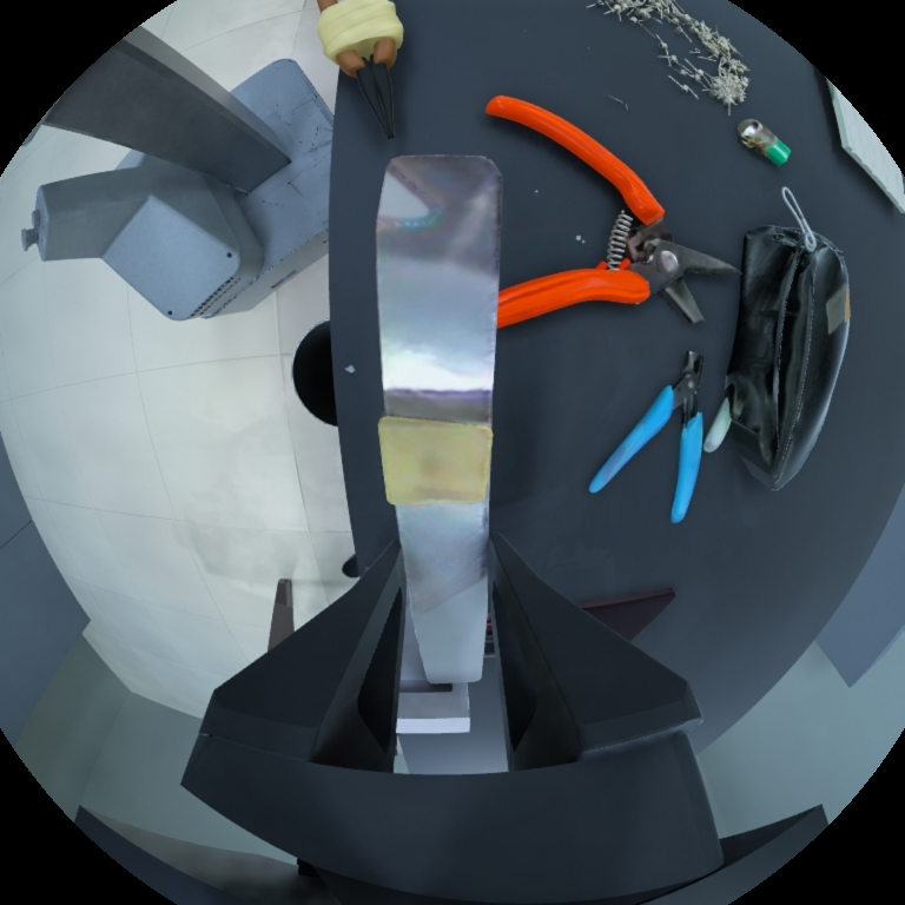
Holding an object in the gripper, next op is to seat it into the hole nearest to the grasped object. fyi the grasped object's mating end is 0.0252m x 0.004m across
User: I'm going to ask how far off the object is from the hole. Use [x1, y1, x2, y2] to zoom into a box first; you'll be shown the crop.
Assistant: [330, 500, 570, 740]
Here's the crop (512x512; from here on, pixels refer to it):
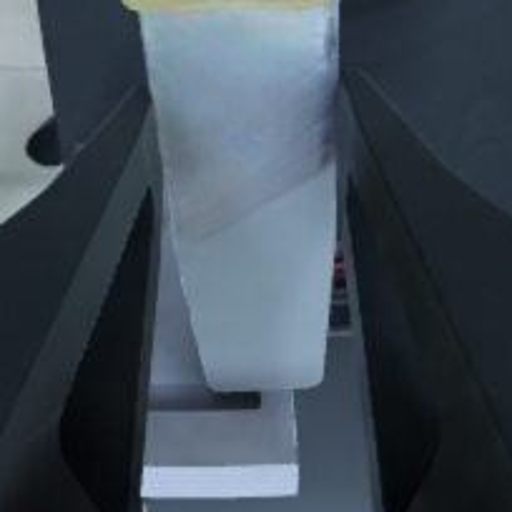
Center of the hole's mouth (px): (196, 397)
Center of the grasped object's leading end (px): (262, 384)
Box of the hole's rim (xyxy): [131, 382, 261, 410]
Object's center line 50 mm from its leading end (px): (256, 258)
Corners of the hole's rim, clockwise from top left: (133, 383), (260, 382), (261, 409), (131, 410)
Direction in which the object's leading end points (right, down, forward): [0.02, 0.89, 0.46]
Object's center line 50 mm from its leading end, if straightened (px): (258, 246)
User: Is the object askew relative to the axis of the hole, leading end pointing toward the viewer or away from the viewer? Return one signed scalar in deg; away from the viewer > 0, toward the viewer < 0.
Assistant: 3
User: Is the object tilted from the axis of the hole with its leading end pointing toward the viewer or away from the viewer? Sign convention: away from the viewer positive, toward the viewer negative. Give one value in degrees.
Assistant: 3
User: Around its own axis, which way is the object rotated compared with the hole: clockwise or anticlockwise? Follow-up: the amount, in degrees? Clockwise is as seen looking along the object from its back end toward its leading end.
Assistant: Clockwise, 1 deg
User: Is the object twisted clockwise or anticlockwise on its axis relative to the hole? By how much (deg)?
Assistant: Clockwise, 1 deg
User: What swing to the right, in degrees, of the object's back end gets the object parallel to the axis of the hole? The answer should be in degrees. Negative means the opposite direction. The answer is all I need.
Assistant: 1
